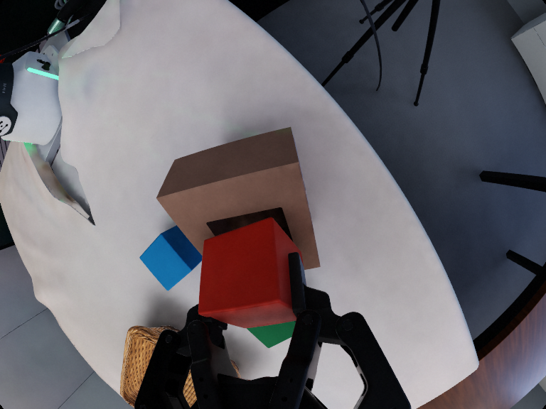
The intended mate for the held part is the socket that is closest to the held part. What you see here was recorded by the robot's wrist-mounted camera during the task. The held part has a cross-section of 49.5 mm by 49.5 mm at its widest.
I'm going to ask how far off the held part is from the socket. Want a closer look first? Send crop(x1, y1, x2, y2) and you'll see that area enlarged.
crop(160, 180, 330, 350)
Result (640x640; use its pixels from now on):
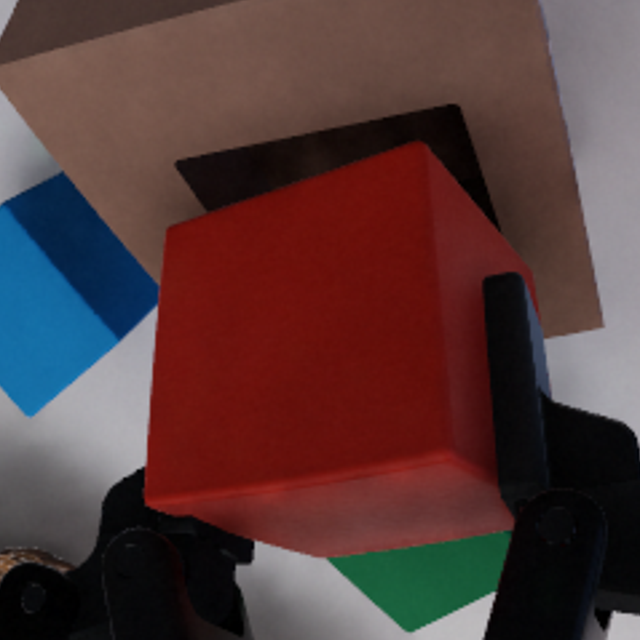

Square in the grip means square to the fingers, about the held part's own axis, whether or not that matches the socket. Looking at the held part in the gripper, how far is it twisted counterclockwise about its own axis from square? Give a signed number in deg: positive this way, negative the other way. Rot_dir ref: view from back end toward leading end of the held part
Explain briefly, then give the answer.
Across its leading end, its midline runs from (245, 283) to (485, 210)
Square in the fingers, that would run from (233, 273) to (492, 222)
So it's rolled about 10° counterclockwise
Answer: +10

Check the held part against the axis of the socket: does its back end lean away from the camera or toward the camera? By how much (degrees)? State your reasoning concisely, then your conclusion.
If it were straight, the held part would be seen about 54° from end-on
It's seen about 60° from end-on
Its back end leans 60 - 54 = 6° away from the camera, so its leading end points toward the camera
Answer: 6° away

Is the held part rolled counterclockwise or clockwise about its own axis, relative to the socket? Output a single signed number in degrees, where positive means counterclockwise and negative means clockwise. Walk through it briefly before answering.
Across its leading end, its midline runs from (245, 283) to (485, 210)
Matched to the socket, that would run from (232, 272) to (493, 224)
So it's rolled about 11° counterclockwise
Answer: +11

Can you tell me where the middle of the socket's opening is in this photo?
(355, 223)

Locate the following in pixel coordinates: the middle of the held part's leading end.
(357, 250)

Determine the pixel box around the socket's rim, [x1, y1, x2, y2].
[171, 102, 514, 311]

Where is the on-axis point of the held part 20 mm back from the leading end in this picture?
(361, 351)

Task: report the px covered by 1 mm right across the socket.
5.5

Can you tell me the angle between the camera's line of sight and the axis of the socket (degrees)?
53

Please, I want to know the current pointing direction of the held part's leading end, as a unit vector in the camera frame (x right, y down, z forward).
[-0.07, -0.76, 0.65]

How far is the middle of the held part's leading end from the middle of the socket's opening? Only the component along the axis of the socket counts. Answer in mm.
6.1 mm

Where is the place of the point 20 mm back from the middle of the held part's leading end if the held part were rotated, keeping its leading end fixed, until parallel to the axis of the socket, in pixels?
(356, 346)

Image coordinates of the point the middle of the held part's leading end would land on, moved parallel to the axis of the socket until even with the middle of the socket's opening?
(358, 223)
